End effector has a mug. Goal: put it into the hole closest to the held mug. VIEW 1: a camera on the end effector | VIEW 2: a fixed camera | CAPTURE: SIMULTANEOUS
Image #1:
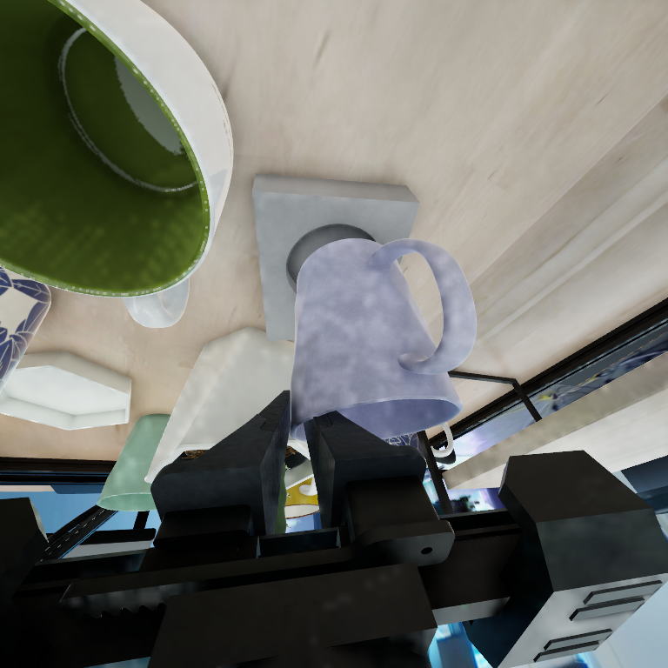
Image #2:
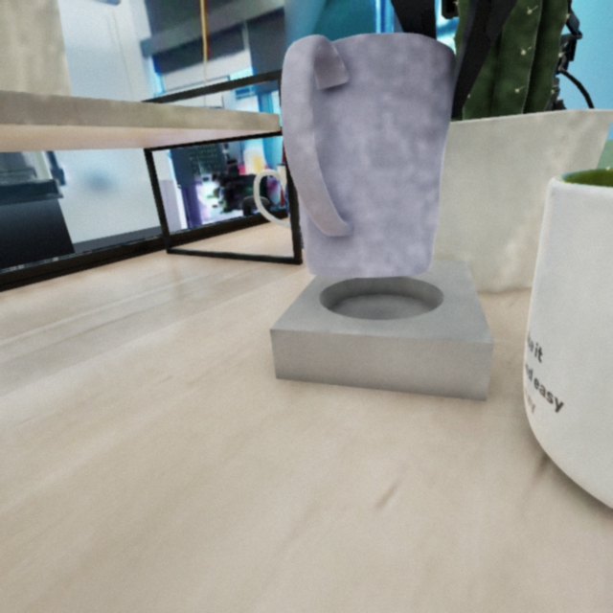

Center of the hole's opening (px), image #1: (334, 270)
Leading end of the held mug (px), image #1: (347, 278)
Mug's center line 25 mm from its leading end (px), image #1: (352, 307)
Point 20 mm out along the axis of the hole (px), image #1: (338, 287)
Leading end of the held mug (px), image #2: (367, 269)
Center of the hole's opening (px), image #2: (379, 294)
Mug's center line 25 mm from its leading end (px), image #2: (367, 225)
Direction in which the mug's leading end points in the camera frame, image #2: [0.03, 0.98, 0.20]
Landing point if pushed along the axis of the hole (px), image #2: (367, 297)
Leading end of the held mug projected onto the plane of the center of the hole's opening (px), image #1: (344, 264)

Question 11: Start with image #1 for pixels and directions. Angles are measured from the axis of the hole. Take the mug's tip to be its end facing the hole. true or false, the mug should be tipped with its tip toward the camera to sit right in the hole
false

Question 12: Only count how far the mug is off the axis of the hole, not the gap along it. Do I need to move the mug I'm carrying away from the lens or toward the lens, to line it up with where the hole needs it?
I need to move it away from the lens.

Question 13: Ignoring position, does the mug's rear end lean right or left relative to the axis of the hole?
Left
